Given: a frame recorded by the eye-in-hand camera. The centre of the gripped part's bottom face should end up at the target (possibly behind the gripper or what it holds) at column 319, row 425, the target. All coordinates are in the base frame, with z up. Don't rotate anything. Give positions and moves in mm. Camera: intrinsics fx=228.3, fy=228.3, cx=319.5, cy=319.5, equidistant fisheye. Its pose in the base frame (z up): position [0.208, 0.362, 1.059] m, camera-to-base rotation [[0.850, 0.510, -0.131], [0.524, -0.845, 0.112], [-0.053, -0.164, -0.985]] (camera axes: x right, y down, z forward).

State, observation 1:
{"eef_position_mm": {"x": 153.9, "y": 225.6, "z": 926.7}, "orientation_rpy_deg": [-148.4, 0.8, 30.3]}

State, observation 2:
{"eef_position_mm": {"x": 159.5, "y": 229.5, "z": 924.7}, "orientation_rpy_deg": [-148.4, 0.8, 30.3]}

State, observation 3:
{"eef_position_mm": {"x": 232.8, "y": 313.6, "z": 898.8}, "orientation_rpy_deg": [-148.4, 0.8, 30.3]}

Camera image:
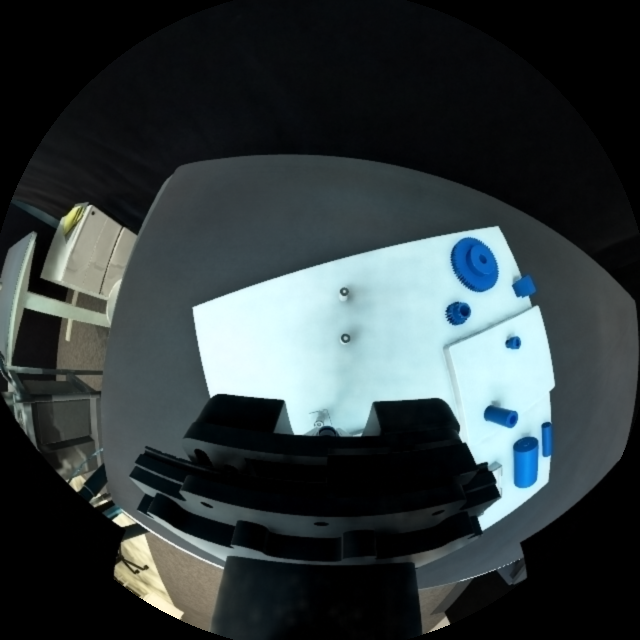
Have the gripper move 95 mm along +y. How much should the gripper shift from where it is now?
{"x": 0.0, "y": 95.0, "z": 0.0}

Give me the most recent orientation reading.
[-148.4, 0.8, 30.3]

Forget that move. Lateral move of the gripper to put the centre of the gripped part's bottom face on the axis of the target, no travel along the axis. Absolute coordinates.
{"x": 226.3, "y": 310.2, "z": 898.8}
